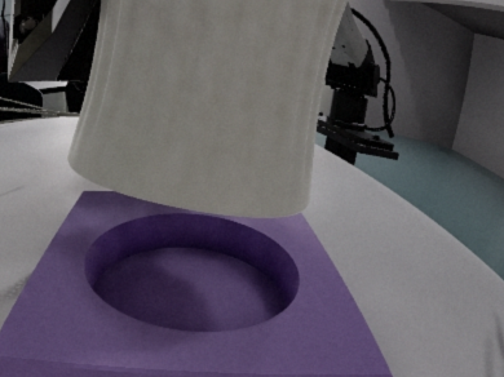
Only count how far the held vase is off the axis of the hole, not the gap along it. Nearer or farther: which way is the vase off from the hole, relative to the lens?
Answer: Nearer
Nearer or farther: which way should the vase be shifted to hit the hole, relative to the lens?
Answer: Farther
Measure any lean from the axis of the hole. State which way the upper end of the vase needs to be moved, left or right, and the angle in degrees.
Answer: Left, 6 degrees
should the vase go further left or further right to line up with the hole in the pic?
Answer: further right
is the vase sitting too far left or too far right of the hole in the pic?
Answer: too far left
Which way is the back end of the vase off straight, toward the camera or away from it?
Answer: Away from the camera, by 3°.
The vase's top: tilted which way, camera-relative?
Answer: Away from the camera.
